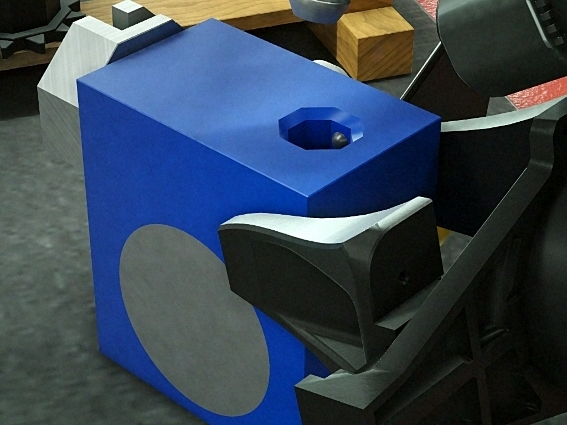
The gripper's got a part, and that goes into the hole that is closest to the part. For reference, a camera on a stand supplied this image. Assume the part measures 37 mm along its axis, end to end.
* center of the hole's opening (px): [320, 128]
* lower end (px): [314, 18]
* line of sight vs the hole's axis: 60 degrees
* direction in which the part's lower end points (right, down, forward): [-0.19, 0.92, 0.34]
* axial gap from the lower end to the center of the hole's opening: 33 mm
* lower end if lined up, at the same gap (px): [322, 15]
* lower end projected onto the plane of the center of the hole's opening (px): [313, 131]

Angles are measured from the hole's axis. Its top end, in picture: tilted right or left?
right

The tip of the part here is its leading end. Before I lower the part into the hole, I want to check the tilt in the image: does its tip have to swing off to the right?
Yes

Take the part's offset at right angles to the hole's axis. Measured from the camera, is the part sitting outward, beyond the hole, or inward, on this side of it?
Inward

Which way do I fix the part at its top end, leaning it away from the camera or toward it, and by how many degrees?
Toward the camera, 14°

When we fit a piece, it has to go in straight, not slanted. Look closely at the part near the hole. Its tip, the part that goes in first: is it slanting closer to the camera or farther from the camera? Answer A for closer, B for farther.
A

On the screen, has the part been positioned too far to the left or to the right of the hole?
It has been positioned too far to the left.
